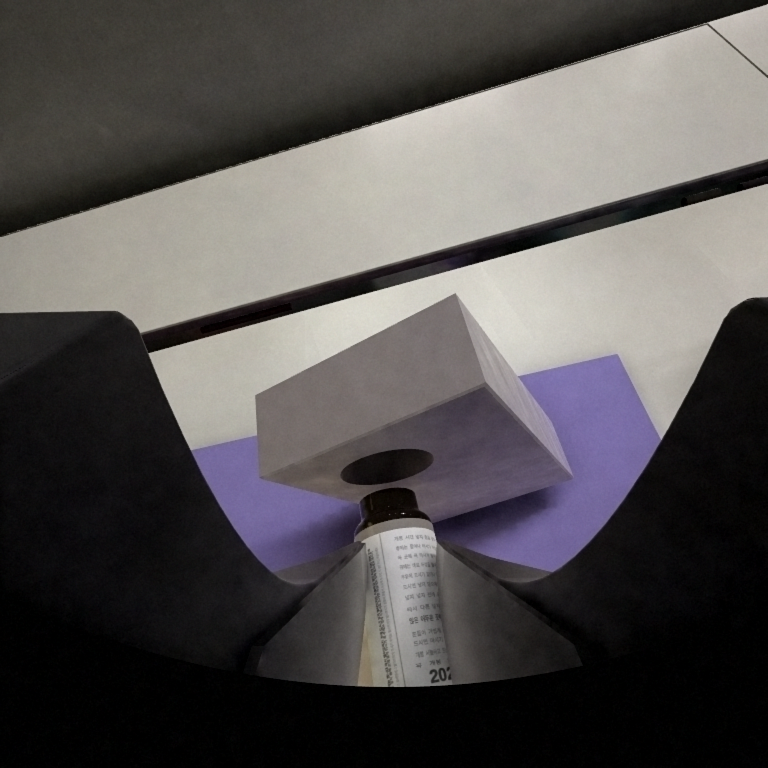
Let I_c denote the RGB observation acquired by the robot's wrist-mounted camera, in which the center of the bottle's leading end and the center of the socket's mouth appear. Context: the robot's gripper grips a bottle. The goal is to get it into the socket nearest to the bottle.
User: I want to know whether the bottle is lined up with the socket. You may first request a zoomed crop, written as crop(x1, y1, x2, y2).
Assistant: crop(210, 340, 620, 750)
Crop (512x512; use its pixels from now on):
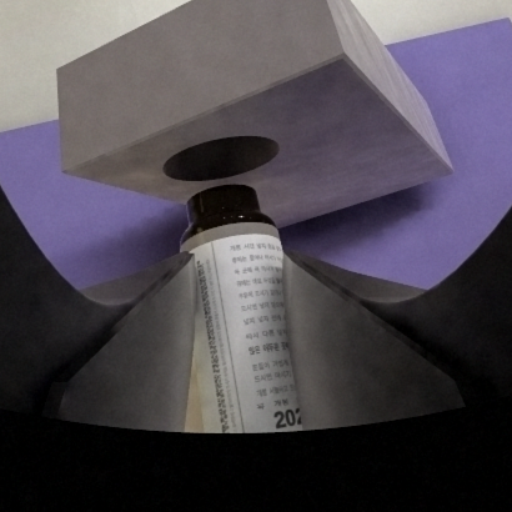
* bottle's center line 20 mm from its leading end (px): (236, 280)
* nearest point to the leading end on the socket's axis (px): (226, 186)
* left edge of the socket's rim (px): (163, 171)
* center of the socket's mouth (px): (221, 160)
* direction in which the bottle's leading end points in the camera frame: [-0.17, -0.78, 0.60]
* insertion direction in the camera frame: [-0.18, -0.85, 0.49]
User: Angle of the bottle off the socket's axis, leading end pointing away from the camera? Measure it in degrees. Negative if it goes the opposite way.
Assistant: 7
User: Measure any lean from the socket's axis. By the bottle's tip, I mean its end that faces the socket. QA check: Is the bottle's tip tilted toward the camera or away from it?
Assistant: The tip is tilted 7° away from the camera.
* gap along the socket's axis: 0.65 cm
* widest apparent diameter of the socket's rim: 119 px
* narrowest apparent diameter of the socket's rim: 39 px
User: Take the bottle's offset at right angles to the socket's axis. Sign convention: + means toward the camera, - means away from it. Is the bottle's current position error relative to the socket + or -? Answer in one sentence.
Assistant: The error is -.
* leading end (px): (221, 200)
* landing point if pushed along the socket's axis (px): (216, 176)
